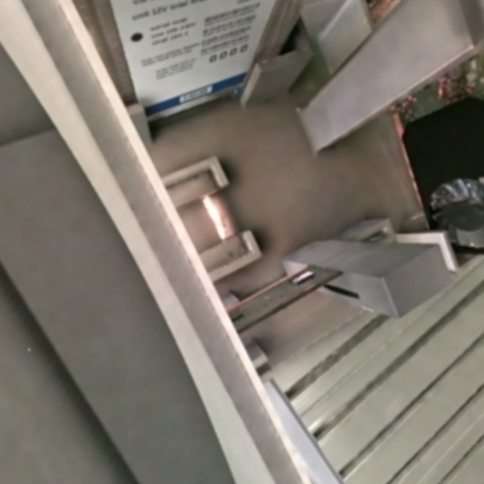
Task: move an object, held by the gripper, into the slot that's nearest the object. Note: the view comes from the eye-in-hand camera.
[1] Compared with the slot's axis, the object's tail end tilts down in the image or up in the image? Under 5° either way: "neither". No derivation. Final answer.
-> neither
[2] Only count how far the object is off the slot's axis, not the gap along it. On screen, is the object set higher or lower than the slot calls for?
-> higher
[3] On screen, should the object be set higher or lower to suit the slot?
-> lower
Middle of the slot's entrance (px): [338, 290]
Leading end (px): [324, 268]
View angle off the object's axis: 67°
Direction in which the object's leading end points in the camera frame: [0.87, -0.44, 0.24]
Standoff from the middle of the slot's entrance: 1.5 mm
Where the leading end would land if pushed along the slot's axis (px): [327, 267]
